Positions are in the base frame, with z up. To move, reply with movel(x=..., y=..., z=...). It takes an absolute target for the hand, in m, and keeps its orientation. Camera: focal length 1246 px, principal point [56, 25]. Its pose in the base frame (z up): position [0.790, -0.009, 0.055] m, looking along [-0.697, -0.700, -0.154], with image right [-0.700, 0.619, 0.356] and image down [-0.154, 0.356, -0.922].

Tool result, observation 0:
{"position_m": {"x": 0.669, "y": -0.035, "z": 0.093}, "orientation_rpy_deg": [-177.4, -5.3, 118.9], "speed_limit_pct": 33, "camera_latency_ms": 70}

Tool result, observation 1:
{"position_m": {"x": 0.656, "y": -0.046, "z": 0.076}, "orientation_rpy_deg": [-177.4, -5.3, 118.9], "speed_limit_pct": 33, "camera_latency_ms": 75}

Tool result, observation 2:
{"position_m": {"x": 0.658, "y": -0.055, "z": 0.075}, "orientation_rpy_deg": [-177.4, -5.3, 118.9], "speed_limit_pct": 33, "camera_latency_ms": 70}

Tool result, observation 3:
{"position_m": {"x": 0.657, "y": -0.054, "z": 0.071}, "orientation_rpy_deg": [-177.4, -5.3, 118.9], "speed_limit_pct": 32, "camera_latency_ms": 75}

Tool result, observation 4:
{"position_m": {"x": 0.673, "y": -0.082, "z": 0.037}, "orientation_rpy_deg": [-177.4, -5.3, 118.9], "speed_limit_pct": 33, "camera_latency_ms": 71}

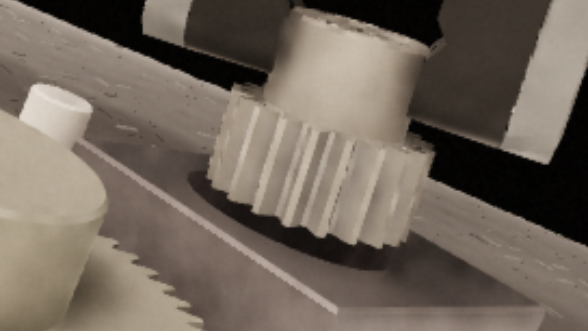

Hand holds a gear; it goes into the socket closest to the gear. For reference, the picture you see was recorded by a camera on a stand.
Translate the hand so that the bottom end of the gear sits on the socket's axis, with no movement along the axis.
movel(x=0.671, y=-0.084, z=0.037)

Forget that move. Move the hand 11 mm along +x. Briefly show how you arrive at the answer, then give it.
Now at {"x": 0.673, "y": -0.082, "z": 0.037}
Move by {"x": 0.011, "y": 0.000, "z": 0.000}
x: 0.673 + 0.011 = 0.684
y: -0.082 + 0.000 = -0.082
z: 0.037 + 0.000 = 0.037
Answer: movel(x=0.684, y=-0.082, z=0.037)

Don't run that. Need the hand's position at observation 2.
{"x": 0.658, "y": -0.055, "z": 0.075}
